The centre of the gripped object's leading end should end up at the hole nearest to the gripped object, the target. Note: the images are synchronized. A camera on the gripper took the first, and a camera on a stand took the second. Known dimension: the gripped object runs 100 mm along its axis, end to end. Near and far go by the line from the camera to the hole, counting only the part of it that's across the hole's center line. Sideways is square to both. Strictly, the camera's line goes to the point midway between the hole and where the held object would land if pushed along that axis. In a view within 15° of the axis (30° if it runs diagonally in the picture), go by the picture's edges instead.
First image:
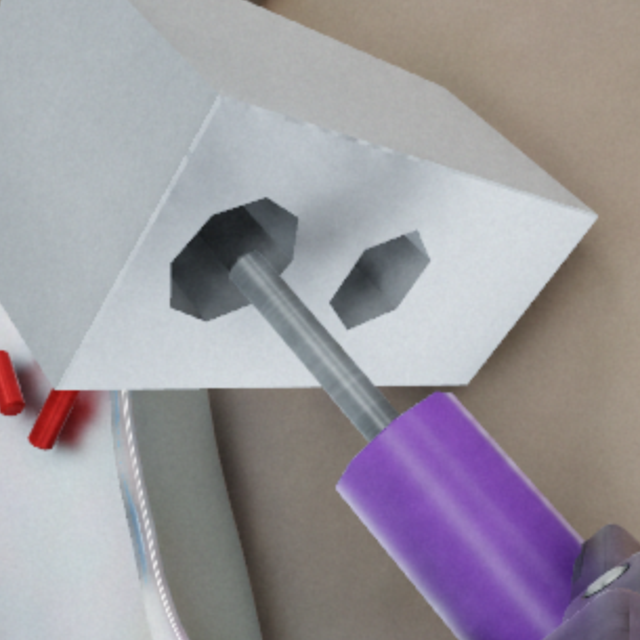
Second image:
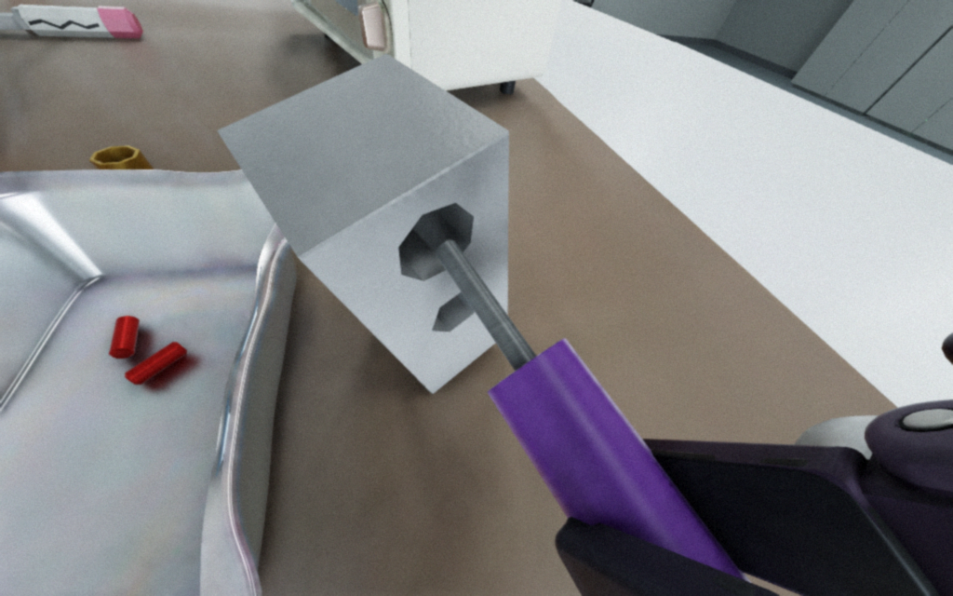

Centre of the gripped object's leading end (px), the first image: (242, 261)
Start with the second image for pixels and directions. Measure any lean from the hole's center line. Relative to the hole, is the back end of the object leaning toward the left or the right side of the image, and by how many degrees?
Toward the left side, 9.0 degrees
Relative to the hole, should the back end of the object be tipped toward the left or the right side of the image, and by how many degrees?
Toward the right side, 9.0 degrees
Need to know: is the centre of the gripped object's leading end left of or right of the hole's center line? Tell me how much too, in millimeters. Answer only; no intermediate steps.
Right, 0.9 mm
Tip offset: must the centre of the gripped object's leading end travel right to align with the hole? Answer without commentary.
No
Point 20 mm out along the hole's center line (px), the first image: (307, 347)
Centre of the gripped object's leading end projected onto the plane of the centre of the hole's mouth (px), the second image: (441, 243)
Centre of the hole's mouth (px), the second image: (438, 245)
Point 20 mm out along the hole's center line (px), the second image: (487, 295)
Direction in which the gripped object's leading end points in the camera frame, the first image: [-0.63, -0.72, 0.29]
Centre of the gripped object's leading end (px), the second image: (443, 245)
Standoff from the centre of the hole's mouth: 1.1 mm
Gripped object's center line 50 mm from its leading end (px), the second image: (565, 419)
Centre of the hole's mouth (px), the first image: (235, 262)
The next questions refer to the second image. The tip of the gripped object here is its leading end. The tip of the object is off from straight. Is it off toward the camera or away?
toward
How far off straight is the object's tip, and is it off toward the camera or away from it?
8.6°, toward the camera
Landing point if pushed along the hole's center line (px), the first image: (238, 257)
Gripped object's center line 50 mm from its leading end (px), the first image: (458, 515)
